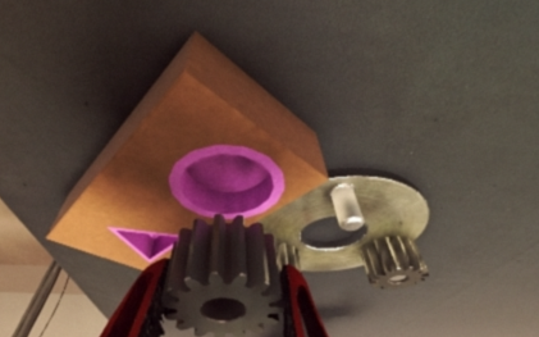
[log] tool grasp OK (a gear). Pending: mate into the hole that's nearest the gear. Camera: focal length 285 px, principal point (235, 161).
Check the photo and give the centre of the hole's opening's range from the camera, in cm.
14.2 cm

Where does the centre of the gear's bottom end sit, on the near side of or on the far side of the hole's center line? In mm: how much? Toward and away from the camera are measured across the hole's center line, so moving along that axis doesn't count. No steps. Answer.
Near side, 0.2 mm

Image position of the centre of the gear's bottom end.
(225, 249)

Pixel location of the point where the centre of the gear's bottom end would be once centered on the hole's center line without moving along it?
(224, 249)

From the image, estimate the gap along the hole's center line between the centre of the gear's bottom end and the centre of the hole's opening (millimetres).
33.3 mm

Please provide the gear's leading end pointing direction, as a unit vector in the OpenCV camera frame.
[-0.01, -0.56, 0.83]

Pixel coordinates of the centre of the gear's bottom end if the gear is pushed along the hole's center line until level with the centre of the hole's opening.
(227, 187)

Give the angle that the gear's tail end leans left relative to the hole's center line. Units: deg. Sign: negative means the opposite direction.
0

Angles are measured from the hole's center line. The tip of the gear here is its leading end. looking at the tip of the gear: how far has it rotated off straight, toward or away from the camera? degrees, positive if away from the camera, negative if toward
+11°

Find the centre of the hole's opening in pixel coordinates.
(226, 187)

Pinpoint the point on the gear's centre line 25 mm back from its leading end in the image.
(223, 309)

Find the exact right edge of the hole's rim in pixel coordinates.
(273, 189)
